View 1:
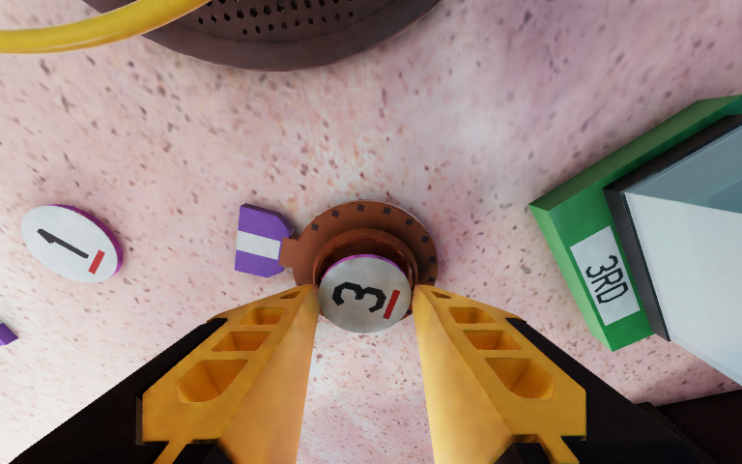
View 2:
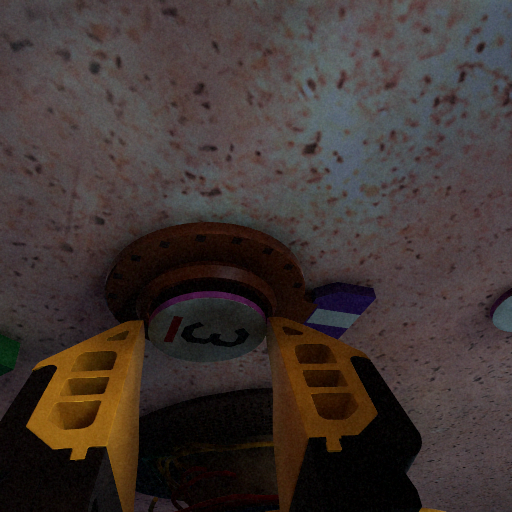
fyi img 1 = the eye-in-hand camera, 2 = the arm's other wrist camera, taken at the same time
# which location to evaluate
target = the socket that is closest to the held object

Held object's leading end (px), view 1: (364, 293)
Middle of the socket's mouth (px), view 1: (365, 281)
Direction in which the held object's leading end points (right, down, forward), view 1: [-0.02, -0.37, 0.93]
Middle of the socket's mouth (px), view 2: (207, 317)
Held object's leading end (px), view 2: (208, 325)
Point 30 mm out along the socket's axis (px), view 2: (209, 397)
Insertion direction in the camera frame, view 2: [-0.08, -0.76, 0.64]
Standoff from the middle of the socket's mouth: 4.9 mm
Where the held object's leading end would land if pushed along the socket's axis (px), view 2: (207, 313)
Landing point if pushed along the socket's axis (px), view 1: (365, 287)

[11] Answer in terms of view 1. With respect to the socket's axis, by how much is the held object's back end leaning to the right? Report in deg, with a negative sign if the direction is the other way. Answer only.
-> 1

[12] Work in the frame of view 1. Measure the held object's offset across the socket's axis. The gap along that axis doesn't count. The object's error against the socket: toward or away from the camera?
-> Away

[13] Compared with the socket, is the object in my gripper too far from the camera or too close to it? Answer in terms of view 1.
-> It's too far from the camera.

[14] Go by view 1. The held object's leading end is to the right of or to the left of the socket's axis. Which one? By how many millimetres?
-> 0.1 mm left
